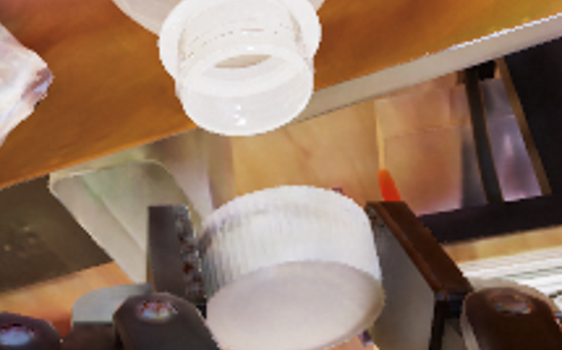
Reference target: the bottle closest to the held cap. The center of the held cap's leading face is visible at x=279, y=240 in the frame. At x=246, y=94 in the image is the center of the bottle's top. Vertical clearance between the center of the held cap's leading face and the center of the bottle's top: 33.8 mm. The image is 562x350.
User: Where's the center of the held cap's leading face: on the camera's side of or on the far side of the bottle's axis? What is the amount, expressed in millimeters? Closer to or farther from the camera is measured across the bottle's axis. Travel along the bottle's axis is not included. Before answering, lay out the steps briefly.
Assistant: Leading end at x=279, y=240, bottle at x=246, y=94
Gap along the axis ≈ 33.8 mm
Pushed straight on, it lands at x=257, y=91
Its miss has a component of 1.2 px towards the camera
Scale that way ≈ 3.43 px/mm
Offset = 1.2 / 3.43 = 0.3 mm
So: Camera's side, 0.3 mm

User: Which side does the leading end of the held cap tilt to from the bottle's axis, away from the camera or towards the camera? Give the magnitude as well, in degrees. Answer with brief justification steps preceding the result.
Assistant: Leading end at x=279, y=240
10 mm back along its center line: x=288, y=289
If it were straight, that would be at x=287, y=291
The difference has a component of 1.9 px towards the camera
At about 2.98 px/mm, that's 1.9 / 2.98 = 0.6 mm
Its back end leans asin(0.6 / 10) = 3° that way, so its leading end points away from the camera
So: Away, 3°

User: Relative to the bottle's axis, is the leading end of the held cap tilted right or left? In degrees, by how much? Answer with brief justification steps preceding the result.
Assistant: Leading end at x=279, y=240
10 mm back along its center line: x=288, y=289
If it were straight, that would be at x=287, y=291
The difference has a component of 1.7 px right
At about 6.15 px/mm, that's 1.7 / 6.15 = 0.3 mm
Its back end leans asin(0.3 / 10) = 2° that way, so its leading end points left
So: Left, 2°
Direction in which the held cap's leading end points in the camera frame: [-0.05, -0.77, 0.64]
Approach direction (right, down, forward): [-0.04, -0.81, 0.58]
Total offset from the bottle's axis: 2.1 mm
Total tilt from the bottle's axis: 4°
